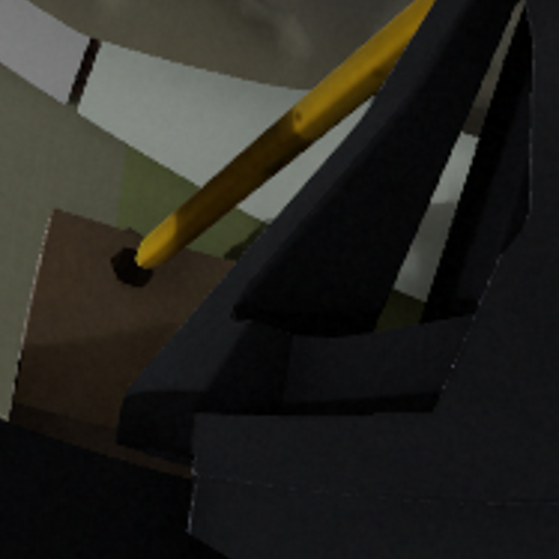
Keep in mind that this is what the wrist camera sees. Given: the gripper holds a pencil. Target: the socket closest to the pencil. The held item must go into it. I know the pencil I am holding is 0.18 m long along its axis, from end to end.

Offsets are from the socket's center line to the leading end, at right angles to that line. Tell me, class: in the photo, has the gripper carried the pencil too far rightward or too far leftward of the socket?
It has carried it too far rightward.
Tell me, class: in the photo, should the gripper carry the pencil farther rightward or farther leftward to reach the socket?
It should carry it farther leftward.
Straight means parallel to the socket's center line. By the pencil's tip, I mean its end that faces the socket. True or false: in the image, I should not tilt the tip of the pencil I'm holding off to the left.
True
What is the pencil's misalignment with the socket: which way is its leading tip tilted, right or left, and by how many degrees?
Left, 13 degrees
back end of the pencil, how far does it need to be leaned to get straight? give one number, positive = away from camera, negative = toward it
+5°
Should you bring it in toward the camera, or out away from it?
Out away from it
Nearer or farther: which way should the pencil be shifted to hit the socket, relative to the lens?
Farther
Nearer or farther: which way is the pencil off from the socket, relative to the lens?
Nearer
